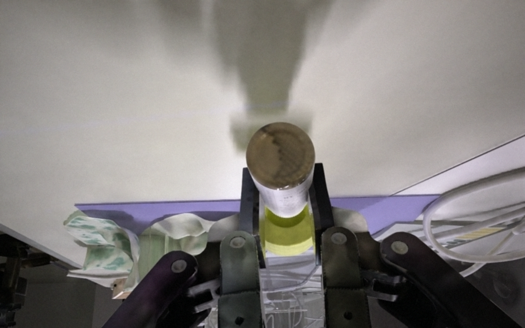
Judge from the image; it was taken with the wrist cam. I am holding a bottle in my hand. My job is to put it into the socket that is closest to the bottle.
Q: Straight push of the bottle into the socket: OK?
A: No. Tilt the bottle's tail end 5 deg away from the camera, pivoting on its leading end. Move the bottle 0.7 mm left. Then guide it straight in.
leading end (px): (286, 197)
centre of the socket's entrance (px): (285, 205)
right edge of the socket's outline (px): (308, 204)
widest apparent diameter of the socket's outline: 45 px
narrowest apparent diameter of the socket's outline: 43 px
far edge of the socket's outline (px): (284, 184)
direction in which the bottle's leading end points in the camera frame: [0.08, 0.28, 0.96]
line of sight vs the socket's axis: 16 deg
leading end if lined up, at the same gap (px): (284, 197)
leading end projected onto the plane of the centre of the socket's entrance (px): (286, 205)
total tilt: 5 deg
